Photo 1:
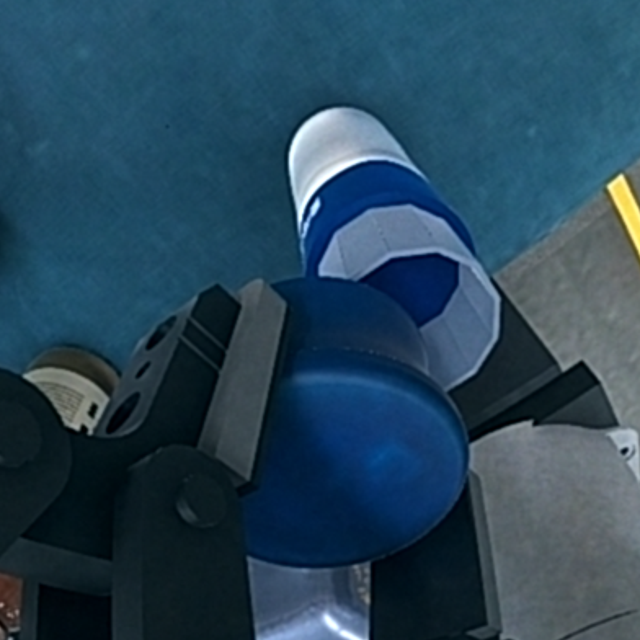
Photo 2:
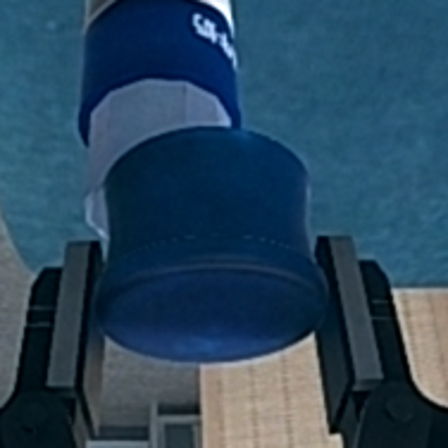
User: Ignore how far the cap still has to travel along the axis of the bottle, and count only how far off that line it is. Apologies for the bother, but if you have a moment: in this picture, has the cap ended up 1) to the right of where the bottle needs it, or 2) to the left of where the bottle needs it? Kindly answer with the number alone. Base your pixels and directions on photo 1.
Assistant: 2
